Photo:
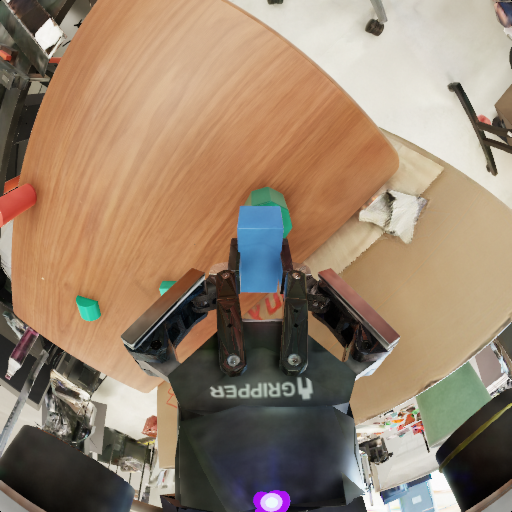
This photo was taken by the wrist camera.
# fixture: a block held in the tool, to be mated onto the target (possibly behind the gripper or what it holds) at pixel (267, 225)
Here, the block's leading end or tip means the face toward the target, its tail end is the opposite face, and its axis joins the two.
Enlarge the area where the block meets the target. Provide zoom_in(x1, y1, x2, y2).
zoom_in(190, 170, 310, 290)
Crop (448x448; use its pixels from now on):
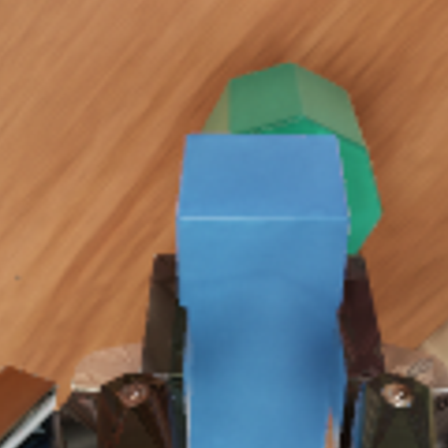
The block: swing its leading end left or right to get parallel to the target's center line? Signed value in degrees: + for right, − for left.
-1
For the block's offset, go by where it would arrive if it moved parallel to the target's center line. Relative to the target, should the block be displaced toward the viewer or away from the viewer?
Toward the viewer
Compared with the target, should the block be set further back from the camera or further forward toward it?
Further forward
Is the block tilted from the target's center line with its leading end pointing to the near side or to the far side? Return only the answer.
near side
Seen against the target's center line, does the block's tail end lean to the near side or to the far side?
far side
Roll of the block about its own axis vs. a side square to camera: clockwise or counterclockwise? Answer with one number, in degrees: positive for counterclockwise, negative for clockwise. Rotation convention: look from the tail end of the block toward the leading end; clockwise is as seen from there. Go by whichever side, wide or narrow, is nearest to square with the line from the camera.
-2
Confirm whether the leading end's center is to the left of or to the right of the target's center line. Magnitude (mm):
7.8 mm left
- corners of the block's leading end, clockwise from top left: (185, 131), (337, 133), (317, 363), (191, 362)
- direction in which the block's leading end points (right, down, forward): [0.00, -0.65, 0.76]
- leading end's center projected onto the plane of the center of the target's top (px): (257, 243)
